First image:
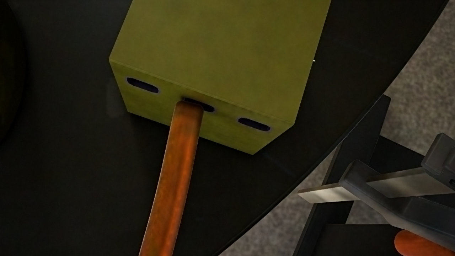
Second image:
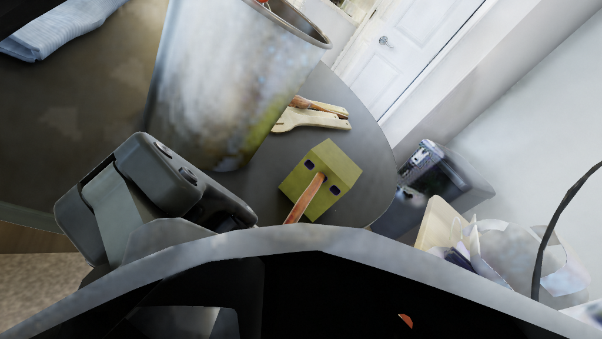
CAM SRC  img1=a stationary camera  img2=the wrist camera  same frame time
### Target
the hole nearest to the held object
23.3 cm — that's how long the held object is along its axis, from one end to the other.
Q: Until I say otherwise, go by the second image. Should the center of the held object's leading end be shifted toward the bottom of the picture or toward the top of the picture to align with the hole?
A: down

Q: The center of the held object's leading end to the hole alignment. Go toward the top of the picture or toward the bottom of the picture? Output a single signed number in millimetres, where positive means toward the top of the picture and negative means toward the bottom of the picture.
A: -3.0

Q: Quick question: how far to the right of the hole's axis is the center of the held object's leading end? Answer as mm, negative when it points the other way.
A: -1.0

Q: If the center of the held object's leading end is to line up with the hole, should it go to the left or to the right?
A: right

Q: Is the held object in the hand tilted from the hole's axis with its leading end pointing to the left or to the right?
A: left

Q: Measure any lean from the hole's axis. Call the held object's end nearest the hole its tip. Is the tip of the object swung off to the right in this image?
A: No.

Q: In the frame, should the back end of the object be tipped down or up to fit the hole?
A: up

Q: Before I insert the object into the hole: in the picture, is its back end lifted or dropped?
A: Dropped
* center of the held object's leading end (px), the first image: [190, 103]
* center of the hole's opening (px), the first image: [198, 105]
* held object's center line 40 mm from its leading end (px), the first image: [162, 226]
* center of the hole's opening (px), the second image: [322, 177]
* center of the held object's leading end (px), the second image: [320, 175]
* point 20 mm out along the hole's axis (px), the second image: [315, 184]
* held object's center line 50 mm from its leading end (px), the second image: [307, 196]
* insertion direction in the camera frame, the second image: [0.42, -0.32, 0.85]
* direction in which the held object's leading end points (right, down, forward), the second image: [0.32, -0.36, 0.88]
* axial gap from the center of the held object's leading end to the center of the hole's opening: 0.9 mm
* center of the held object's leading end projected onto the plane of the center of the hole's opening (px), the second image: [321, 174]
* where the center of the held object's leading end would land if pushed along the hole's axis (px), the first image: [191, 101]
